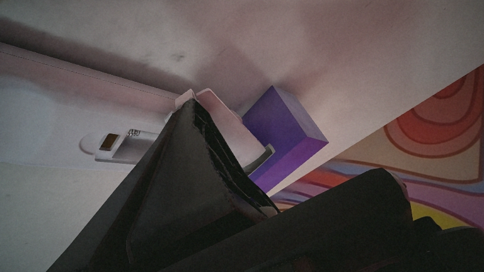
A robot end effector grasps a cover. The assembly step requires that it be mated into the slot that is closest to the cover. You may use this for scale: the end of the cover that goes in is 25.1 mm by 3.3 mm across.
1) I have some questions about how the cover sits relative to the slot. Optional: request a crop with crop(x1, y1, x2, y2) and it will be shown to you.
crop(100, 92, 280, 272)
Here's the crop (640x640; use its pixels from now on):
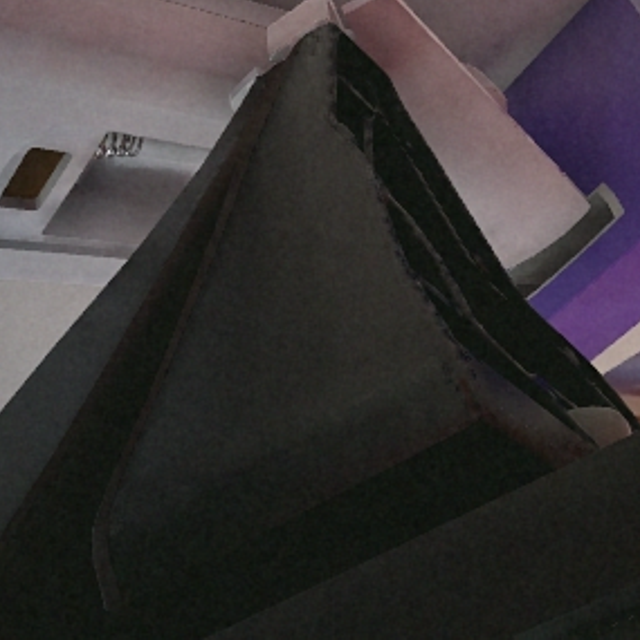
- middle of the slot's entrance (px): (553, 253)
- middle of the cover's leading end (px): (534, 248)
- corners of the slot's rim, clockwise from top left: (495, 284), (599, 188), (616, 219), (509, 314)
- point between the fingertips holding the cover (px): (326, 88)
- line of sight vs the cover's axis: 38°
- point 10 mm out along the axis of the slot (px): (514, 249)
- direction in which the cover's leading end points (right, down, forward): [0.48, 0.48, 0.73]
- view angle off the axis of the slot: 40°
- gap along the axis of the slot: 5.1 mm
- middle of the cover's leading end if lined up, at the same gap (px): (533, 251)
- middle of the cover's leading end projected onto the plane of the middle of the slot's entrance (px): (553, 250)
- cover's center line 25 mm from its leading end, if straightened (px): (425, 236)
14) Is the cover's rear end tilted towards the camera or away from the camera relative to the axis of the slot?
towards
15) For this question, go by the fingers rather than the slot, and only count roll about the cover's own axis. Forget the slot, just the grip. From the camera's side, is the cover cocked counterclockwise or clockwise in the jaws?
counterclockwise
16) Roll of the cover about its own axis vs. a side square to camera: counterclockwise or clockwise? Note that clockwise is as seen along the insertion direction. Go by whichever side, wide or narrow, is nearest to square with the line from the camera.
clockwise
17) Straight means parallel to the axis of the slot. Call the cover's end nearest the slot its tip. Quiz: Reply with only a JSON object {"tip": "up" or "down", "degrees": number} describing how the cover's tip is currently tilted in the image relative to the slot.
{"tip": "down", "degrees": 21}
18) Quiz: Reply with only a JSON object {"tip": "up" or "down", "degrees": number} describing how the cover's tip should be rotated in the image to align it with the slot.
{"tip": "up", "degrees": 21}
